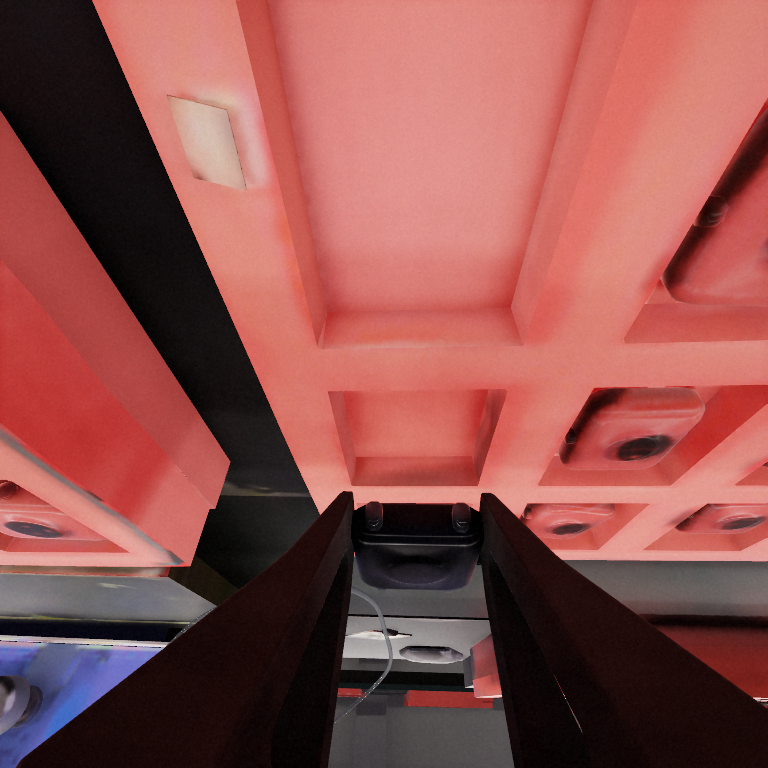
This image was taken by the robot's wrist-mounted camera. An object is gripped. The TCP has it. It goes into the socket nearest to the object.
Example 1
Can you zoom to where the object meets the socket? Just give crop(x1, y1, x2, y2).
crop(290, 290, 640, 640)
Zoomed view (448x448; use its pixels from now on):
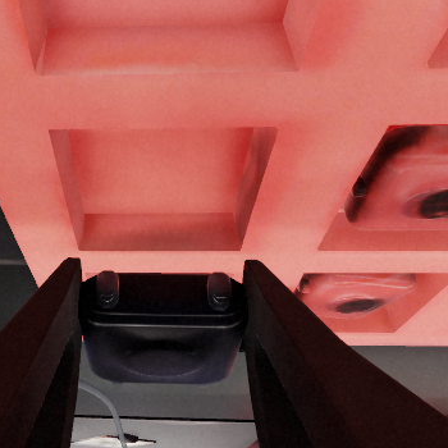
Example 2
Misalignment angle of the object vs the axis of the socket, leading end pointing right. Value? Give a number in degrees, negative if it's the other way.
0
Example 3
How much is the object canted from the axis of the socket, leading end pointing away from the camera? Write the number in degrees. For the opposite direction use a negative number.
6
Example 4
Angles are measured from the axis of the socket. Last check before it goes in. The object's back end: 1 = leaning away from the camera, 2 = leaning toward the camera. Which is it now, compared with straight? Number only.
2
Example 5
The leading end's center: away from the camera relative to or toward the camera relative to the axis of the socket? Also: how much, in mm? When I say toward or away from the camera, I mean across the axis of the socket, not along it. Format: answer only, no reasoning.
away, 3.8 mm
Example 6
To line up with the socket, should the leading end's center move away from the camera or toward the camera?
toward
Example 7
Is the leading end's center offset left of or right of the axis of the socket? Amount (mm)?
left, 0.5 mm
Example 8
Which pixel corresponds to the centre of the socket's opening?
(159, 200)
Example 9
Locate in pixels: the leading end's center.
(160, 315)
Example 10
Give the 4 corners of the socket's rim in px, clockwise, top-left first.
(45, 127), (280, 125), (240, 251), (78, 251)
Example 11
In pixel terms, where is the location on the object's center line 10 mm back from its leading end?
(161, 361)
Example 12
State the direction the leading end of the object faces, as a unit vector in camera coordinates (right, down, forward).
[0.04, -0.72, 0.70]
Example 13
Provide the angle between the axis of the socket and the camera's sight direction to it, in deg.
60°
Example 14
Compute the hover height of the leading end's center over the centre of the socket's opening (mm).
27.5 mm
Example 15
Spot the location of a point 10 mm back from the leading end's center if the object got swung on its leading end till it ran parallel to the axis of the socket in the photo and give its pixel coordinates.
(161, 362)
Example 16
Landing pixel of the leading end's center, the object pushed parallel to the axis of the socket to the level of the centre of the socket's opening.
(158, 207)
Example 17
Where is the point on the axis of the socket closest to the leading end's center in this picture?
(162, 309)
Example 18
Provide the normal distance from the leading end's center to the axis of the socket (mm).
3.9 mm
